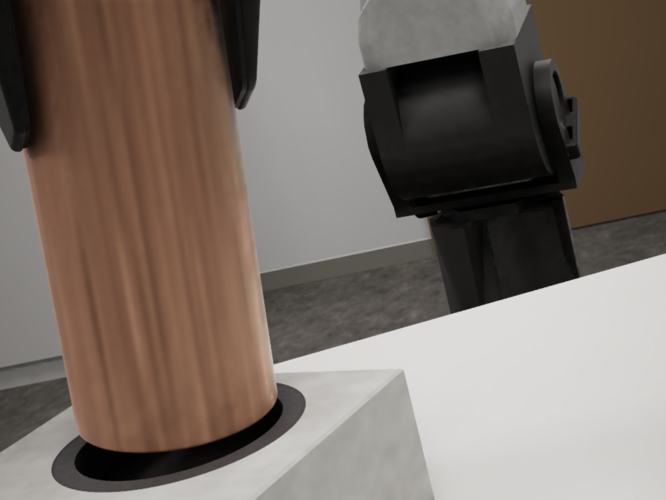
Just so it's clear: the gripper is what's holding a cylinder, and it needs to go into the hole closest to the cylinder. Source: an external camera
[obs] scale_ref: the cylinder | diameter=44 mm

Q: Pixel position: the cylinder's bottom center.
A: (177, 408)

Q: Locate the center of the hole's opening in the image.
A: (179, 432)

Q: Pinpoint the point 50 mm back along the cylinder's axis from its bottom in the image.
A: (139, 188)

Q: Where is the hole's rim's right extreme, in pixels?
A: (281, 402)

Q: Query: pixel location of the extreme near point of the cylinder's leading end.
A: (188, 448)

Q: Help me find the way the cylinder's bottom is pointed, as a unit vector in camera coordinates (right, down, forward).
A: [0.12, 0.94, 0.31]

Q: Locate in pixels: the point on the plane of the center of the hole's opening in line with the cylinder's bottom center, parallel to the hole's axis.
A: (181, 423)

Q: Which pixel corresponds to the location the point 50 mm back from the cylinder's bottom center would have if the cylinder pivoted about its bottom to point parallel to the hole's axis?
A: (116, 190)

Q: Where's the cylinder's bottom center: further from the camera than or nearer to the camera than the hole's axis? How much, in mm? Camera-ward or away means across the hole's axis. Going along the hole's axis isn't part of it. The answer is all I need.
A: further, 5.7 mm

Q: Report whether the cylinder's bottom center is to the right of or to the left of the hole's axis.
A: right

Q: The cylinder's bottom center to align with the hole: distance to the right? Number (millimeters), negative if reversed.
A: -1.1

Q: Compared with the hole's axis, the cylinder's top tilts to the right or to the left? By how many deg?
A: right, 5°

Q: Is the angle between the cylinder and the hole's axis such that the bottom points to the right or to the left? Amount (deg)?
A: left, 5°

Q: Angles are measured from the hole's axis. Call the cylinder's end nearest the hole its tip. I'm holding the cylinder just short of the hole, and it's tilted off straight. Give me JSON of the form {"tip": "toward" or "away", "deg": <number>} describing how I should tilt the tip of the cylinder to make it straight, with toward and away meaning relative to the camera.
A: {"tip": "toward", "deg": 4}

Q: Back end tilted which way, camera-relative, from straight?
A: Toward the camera.
